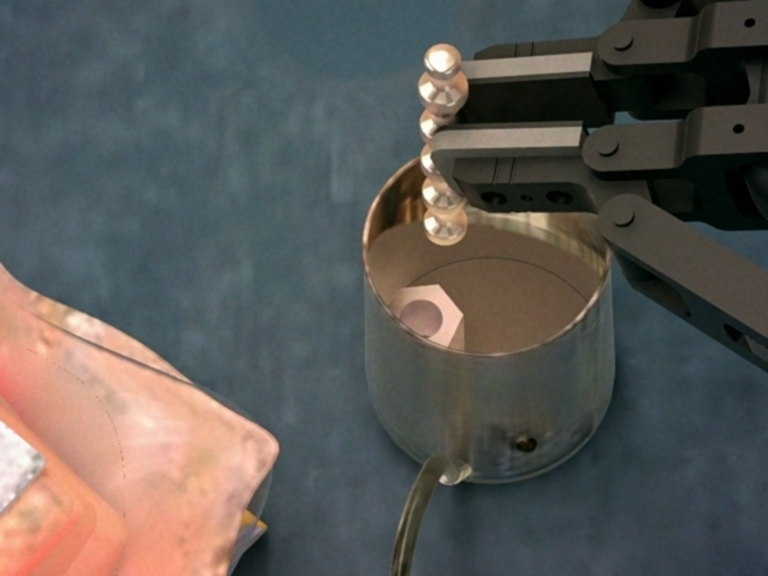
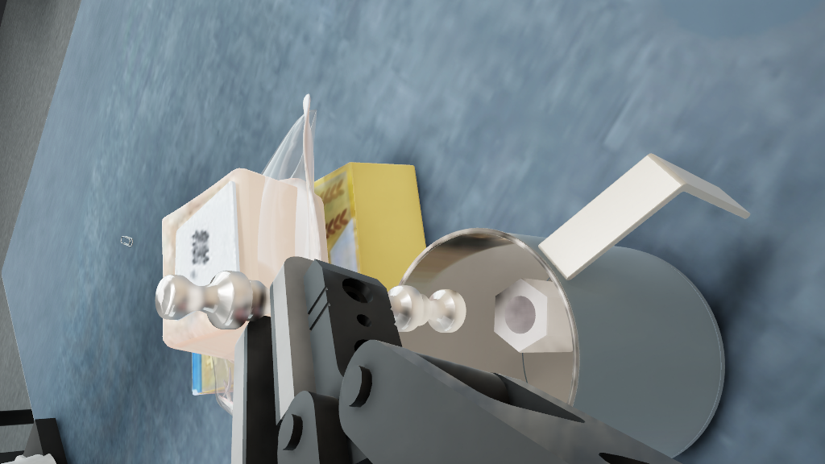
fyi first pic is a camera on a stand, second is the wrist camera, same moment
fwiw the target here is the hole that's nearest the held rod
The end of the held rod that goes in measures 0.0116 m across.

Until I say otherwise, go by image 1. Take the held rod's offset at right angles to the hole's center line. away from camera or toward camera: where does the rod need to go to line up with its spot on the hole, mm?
toward camera, 5 mm
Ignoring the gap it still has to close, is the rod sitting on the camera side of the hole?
No
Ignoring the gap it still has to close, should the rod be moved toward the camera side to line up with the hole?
Yes
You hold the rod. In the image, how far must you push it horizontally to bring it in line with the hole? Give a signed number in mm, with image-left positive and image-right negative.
+8 mm
